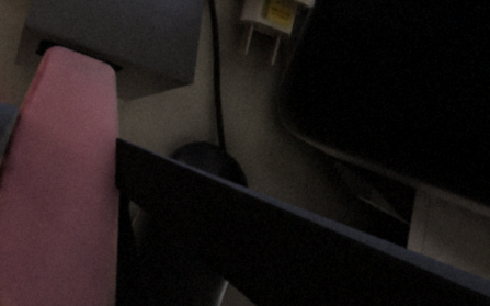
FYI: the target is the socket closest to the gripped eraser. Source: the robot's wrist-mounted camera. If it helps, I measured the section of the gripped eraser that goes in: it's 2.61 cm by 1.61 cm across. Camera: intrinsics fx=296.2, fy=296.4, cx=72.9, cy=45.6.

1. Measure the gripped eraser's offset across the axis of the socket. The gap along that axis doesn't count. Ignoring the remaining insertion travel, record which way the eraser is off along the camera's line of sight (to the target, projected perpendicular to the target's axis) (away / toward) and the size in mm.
Toward, 7.3 mm
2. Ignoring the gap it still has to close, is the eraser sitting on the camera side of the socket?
Yes
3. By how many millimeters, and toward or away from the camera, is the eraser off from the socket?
7.3 mm toward the camera.
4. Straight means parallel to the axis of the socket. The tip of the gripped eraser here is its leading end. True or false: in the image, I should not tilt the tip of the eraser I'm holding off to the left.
True
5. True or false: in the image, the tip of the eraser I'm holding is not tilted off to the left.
False
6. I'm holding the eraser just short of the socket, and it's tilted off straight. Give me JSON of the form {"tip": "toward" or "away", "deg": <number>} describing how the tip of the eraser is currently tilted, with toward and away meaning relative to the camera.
{"tip": "away", "deg": 25.1}
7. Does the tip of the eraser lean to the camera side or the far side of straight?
It leans to the far side, by 25.1°.
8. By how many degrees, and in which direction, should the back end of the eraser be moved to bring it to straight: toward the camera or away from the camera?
25.1°, away from the camera
